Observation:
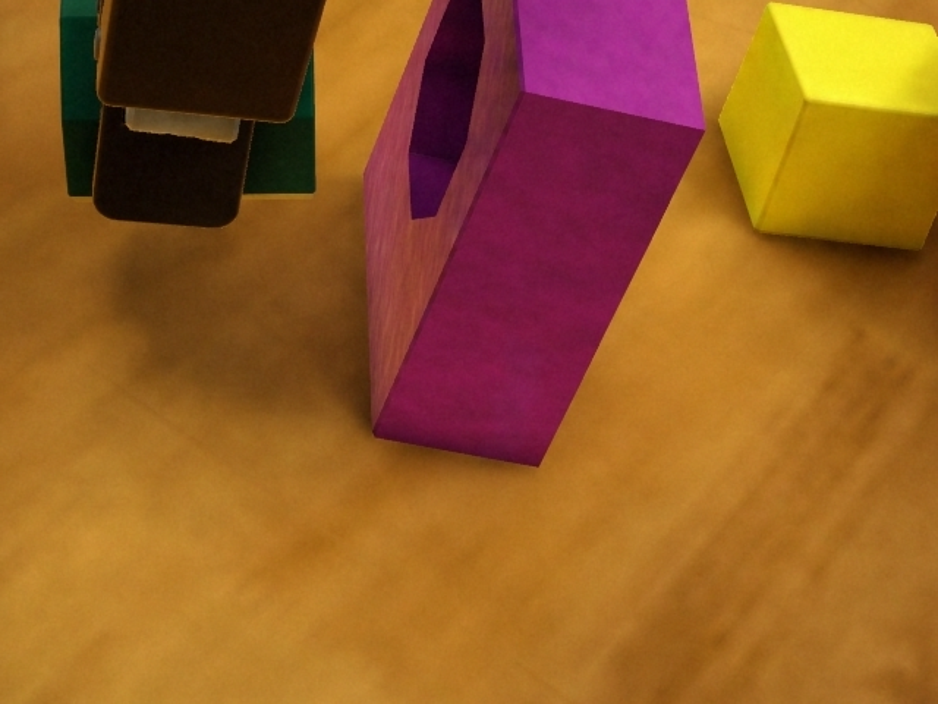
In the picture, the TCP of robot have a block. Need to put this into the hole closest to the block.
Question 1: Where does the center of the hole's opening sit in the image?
[445, 99]

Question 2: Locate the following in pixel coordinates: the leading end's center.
[313, 75]

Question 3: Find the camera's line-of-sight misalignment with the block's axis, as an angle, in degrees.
90 degrees

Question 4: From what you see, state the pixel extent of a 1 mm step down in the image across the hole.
6.4

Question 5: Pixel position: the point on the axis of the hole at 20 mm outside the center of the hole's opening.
[322, 73]

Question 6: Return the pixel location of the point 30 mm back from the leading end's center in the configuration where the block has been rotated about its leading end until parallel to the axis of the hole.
[125, 35]

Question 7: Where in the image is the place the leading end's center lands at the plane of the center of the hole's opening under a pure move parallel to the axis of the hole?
[444, 103]

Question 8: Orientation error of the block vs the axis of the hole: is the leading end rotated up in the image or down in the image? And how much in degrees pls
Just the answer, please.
Up, 13 degrees

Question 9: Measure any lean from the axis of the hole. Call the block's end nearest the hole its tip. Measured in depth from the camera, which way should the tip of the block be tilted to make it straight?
Away from the camera
